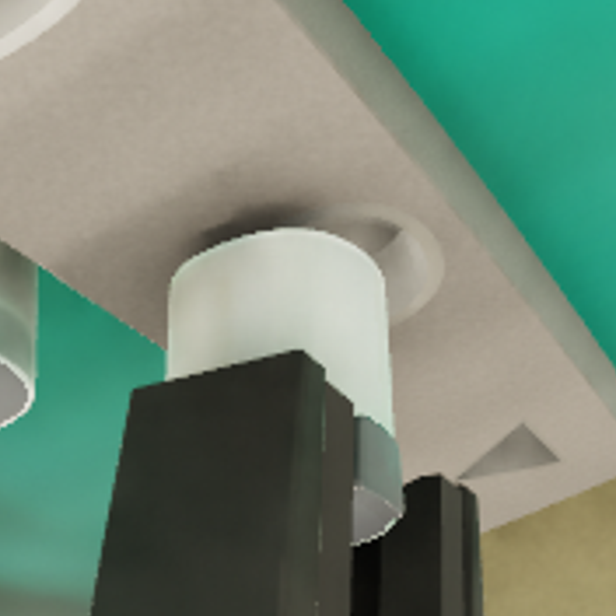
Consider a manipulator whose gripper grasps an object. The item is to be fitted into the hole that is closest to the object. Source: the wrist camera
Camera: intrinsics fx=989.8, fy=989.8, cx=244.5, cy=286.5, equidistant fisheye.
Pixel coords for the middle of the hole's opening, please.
(324, 286)
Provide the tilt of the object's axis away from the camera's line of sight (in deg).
57°
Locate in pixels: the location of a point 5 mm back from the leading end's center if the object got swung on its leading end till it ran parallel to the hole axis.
(282, 318)
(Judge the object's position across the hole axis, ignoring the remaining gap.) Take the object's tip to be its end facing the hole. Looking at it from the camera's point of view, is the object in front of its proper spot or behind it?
front
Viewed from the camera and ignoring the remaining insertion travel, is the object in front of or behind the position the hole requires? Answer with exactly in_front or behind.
in_front
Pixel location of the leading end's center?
(277, 290)
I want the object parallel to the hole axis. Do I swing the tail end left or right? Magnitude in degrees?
right, 8°
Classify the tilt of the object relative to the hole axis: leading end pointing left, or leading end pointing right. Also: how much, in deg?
right, 8°
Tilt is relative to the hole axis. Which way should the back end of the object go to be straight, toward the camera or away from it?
Toward the camera, by 4°.
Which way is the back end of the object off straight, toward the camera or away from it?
Away from the camera, by 4°.
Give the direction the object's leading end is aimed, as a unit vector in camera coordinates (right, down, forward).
[0.01, -0.83, 0.55]
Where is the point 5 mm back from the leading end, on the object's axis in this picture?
(277, 320)
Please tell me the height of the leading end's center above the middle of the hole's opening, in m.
0.0045 m
